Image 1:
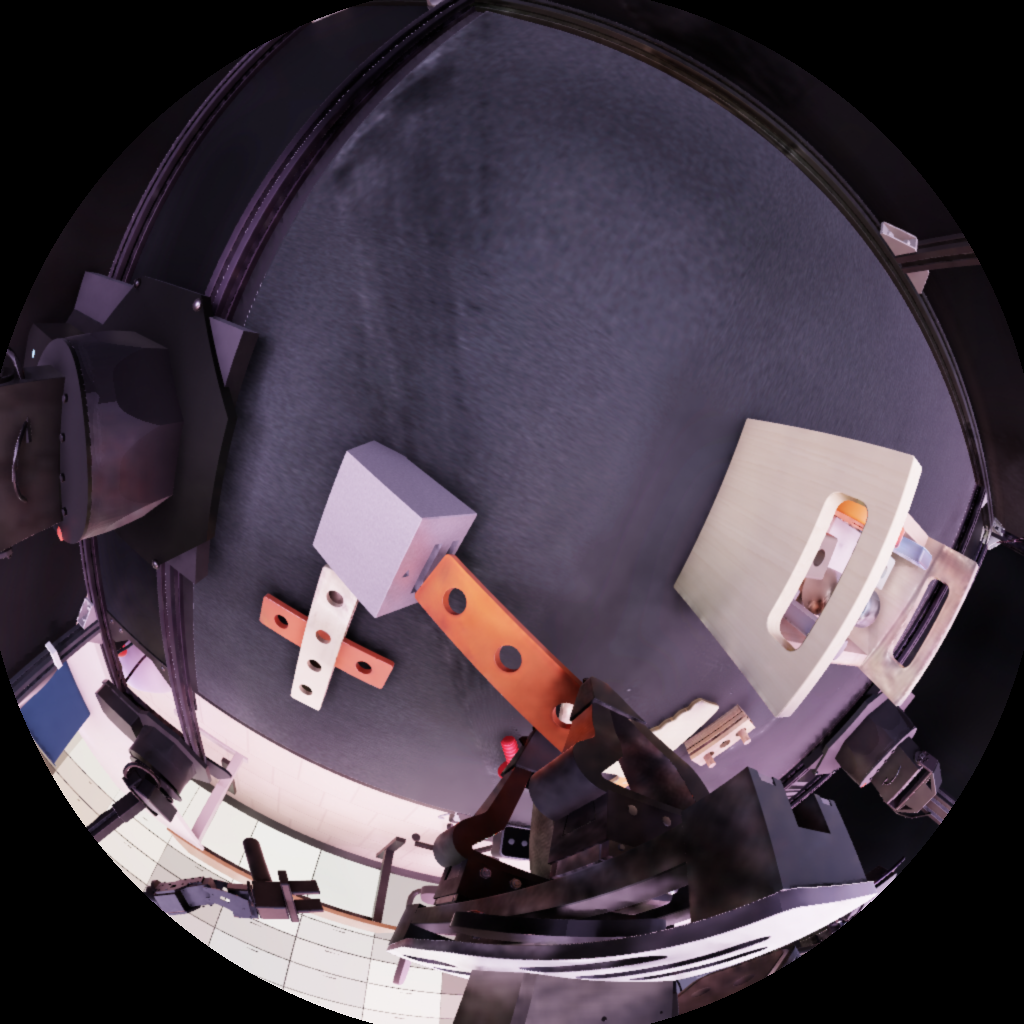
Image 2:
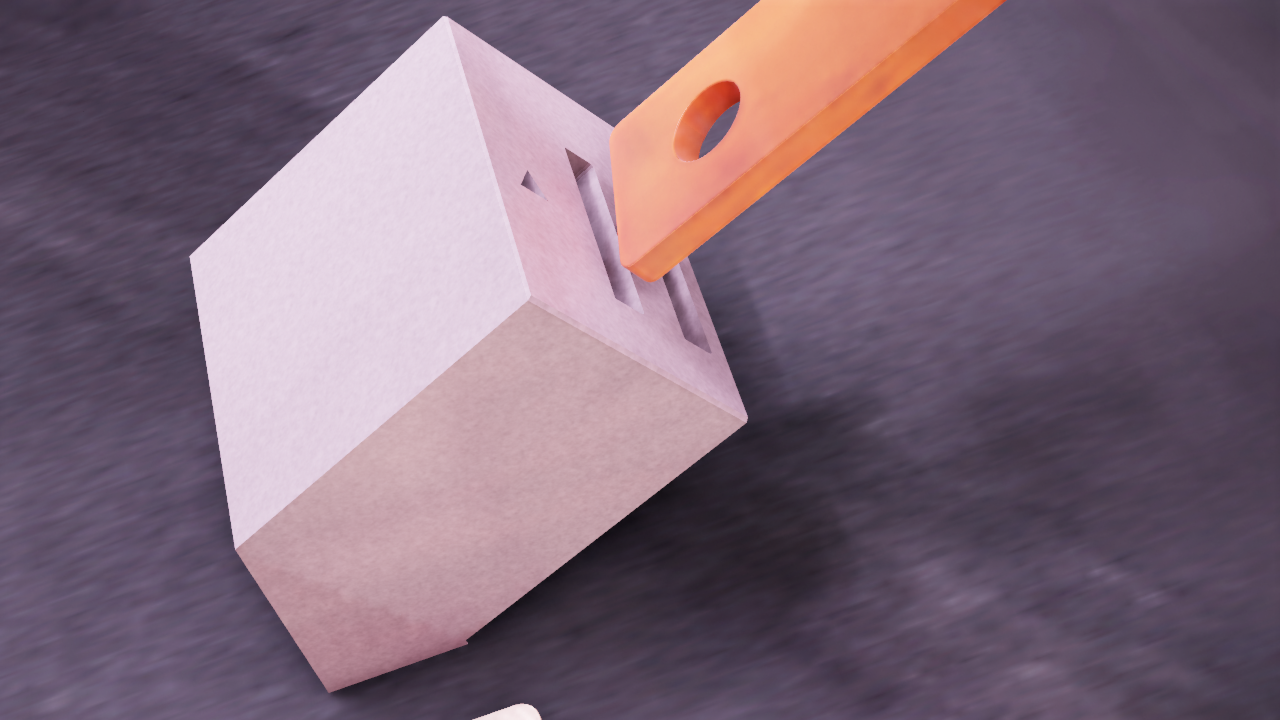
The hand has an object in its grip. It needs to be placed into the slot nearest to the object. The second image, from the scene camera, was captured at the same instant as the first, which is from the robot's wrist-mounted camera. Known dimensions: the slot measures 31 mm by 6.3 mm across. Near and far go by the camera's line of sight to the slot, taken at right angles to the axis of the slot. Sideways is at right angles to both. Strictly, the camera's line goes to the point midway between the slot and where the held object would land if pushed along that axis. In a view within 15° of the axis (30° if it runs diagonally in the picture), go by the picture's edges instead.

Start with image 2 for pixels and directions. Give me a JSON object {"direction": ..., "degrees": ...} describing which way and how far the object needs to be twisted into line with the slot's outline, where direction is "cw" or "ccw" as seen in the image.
{"direction": "ccw", "degrees": 9}
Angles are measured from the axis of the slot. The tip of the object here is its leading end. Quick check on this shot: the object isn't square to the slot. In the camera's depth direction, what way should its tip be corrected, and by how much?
Toward the camera, 6°
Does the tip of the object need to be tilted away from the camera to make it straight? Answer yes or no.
no
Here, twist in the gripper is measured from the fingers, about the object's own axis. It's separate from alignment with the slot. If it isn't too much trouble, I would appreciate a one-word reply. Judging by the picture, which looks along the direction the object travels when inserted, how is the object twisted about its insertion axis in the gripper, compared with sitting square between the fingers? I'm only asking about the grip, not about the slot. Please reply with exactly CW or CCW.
CW
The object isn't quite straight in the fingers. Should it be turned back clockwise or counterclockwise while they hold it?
It should be turned back counterclockwise, 10 degrees.
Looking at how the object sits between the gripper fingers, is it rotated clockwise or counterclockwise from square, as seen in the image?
Clockwise
